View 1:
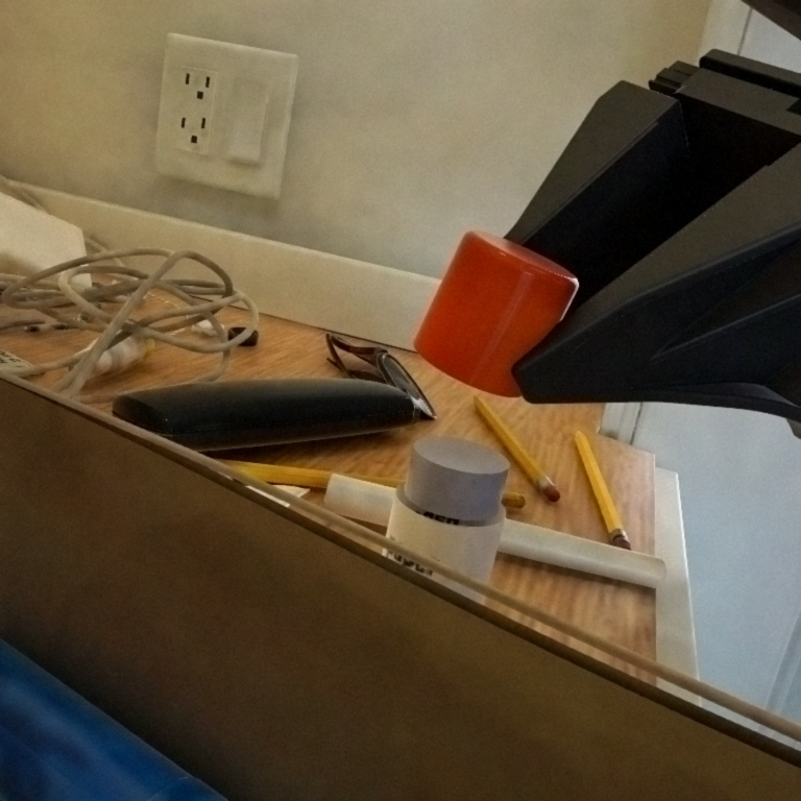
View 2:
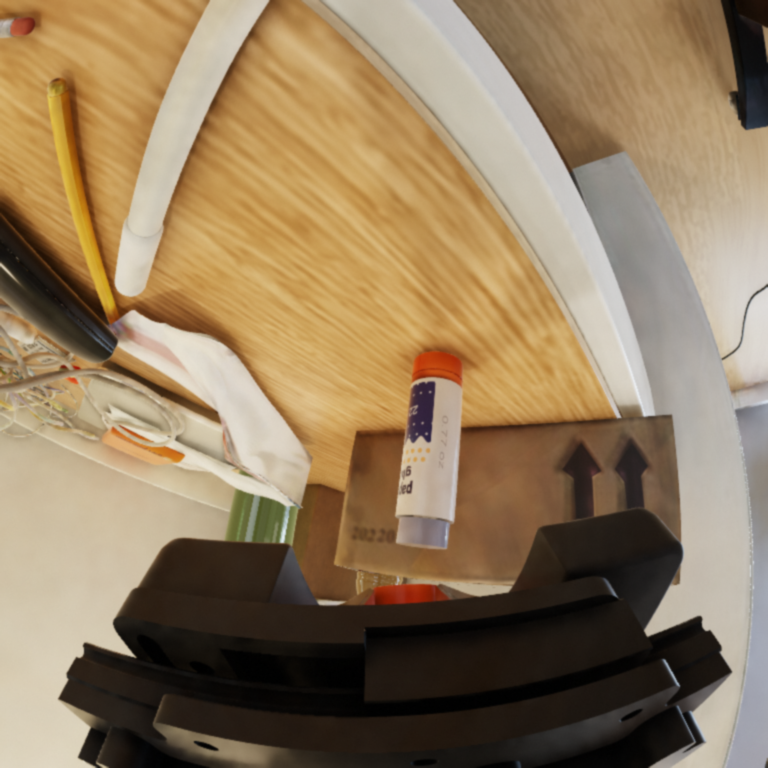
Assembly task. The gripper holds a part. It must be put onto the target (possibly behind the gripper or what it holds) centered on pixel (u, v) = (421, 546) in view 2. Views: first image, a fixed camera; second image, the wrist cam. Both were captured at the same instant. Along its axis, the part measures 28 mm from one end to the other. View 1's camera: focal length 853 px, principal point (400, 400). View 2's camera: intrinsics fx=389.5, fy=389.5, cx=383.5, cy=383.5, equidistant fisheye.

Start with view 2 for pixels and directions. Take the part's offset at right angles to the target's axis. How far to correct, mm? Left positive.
-4.4 mm

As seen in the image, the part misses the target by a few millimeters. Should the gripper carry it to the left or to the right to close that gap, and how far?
To the right, 4.4 mm

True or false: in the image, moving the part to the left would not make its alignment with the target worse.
False

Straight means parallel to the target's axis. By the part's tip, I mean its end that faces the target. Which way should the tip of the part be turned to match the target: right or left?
Right

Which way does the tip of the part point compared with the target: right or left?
Left

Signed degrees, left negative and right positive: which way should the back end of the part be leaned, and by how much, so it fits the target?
-10°

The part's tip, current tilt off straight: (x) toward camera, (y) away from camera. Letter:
y

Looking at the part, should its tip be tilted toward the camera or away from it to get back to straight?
toward

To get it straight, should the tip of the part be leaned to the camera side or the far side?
Lean it 8° to the camera side.

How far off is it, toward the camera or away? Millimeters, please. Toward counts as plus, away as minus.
+0.7 mm
